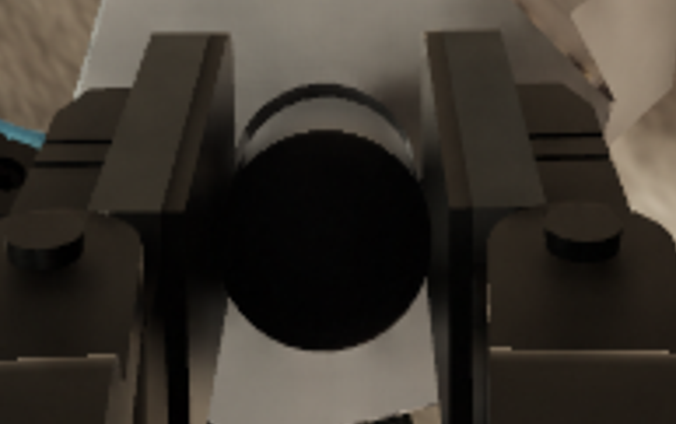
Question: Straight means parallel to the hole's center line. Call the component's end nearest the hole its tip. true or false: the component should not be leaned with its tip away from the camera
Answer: true

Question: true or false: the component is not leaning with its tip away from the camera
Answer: false
